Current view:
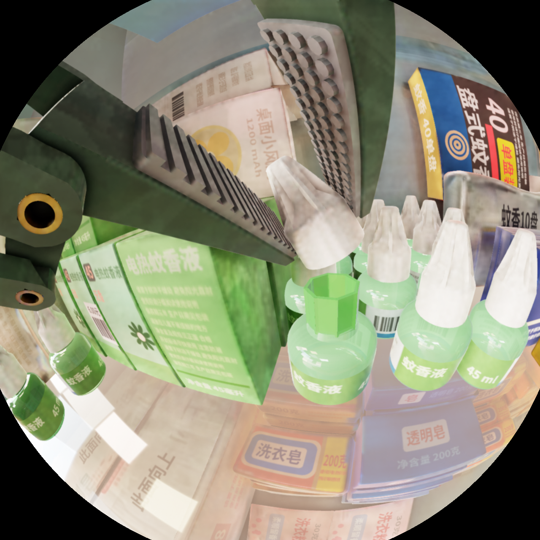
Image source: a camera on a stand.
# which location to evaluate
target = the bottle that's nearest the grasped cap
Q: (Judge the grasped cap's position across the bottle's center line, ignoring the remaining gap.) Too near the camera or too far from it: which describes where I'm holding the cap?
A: Too far from it.
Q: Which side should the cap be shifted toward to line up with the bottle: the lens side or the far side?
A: the lens side
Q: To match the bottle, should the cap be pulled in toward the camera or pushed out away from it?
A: Pulled in
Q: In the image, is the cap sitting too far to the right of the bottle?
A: Yes
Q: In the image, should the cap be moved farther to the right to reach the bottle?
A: No
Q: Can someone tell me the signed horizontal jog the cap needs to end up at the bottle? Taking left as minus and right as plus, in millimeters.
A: -1 mm
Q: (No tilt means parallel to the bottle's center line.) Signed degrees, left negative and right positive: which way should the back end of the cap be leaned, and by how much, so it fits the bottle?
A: +26°
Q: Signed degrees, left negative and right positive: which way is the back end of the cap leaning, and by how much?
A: -26°
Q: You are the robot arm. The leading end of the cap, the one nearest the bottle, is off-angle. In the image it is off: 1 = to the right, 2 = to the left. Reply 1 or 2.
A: 1
